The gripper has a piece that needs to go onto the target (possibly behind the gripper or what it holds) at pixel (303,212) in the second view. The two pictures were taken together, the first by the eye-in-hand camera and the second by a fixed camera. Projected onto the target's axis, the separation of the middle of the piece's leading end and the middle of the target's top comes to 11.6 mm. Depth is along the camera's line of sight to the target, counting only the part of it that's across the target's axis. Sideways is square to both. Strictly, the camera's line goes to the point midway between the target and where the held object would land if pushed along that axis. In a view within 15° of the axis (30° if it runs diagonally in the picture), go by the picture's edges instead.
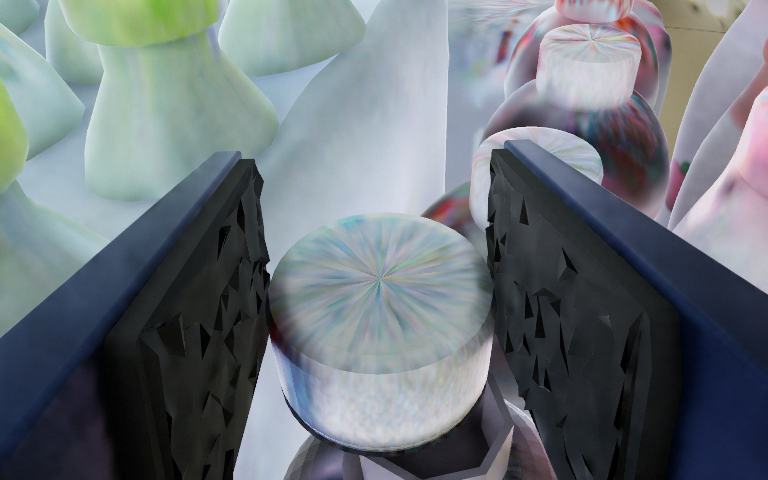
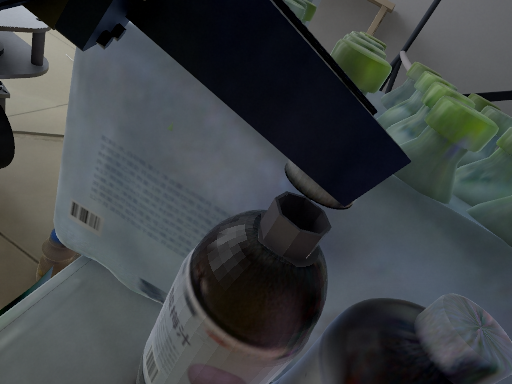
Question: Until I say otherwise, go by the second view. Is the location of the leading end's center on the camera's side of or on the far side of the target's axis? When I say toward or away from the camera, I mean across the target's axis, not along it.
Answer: Far side
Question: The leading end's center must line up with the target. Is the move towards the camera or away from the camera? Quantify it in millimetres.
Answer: Towards, 8 mm
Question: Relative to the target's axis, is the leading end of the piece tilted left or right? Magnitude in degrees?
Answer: Right, 1°
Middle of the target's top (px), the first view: (431, 413)
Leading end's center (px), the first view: (383, 362)
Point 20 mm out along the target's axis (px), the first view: (433, 332)
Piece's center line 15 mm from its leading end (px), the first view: (379, 295)
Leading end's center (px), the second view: (319, 183)
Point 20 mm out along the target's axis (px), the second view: (328, 175)
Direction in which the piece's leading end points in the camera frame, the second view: [-0.39, 0.75, 0.53]
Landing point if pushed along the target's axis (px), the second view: (305, 203)
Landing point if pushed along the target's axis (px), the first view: (386, 406)
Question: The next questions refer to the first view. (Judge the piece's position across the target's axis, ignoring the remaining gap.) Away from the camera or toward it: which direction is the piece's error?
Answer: Away from the camera.
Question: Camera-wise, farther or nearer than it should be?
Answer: Farther
